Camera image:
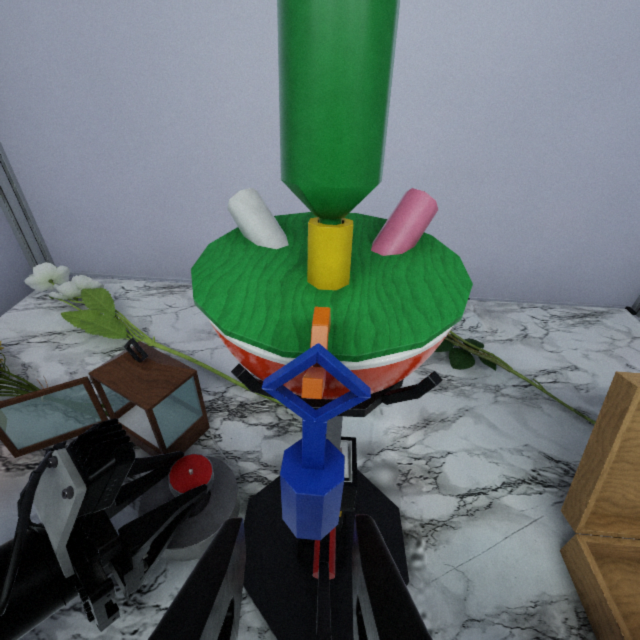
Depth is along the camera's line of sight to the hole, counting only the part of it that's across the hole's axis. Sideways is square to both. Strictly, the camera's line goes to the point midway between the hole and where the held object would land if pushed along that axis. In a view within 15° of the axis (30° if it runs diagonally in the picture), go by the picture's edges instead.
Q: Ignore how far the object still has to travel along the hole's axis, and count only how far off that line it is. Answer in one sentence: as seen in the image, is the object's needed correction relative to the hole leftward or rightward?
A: Its needed correction is leftward.

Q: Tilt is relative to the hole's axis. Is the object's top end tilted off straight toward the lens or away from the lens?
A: Toward the lens, 7 degrees.

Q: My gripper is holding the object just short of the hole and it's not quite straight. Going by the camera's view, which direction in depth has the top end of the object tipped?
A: Toward the camera

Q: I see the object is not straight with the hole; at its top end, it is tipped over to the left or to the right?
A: It is tipped to the right.
